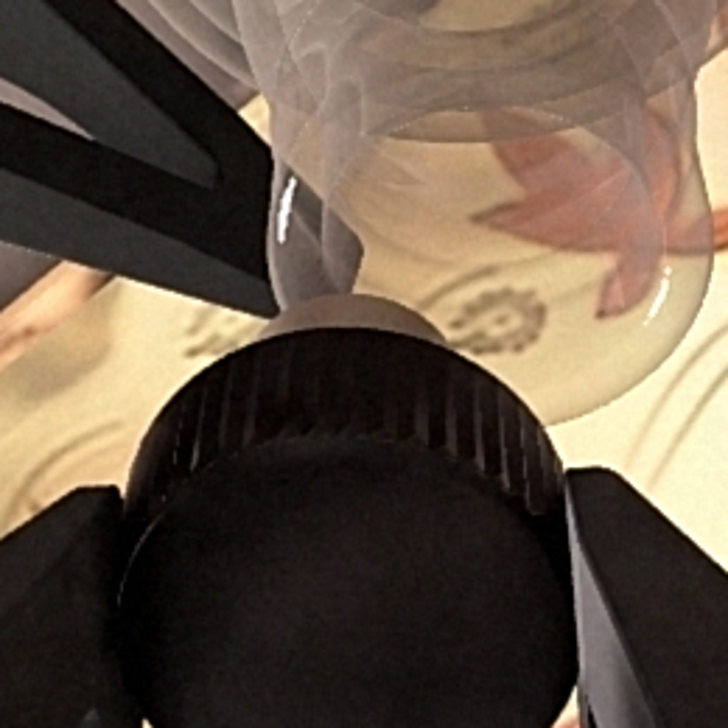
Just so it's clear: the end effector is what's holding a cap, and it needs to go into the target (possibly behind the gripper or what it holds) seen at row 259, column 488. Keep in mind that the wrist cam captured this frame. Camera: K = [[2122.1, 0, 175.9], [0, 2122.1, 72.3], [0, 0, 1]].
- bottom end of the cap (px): (351, 380)
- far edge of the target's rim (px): (486, 399)
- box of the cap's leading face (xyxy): [241, 285, 463, 472]
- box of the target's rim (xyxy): [318, 110, 660, 397]
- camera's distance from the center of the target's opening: 14.5 cm
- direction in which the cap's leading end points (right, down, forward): [0.09, -0.42, 0.90]
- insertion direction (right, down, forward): [0.10, -0.46, 0.88]
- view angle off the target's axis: 32°
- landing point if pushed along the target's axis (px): (352, 371)

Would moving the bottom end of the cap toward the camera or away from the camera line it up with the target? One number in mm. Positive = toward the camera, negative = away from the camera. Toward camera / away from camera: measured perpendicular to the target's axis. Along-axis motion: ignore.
9.3

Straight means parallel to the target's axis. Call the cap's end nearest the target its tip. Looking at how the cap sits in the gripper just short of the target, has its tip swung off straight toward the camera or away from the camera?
Its tip has swung 2° away from the camera.
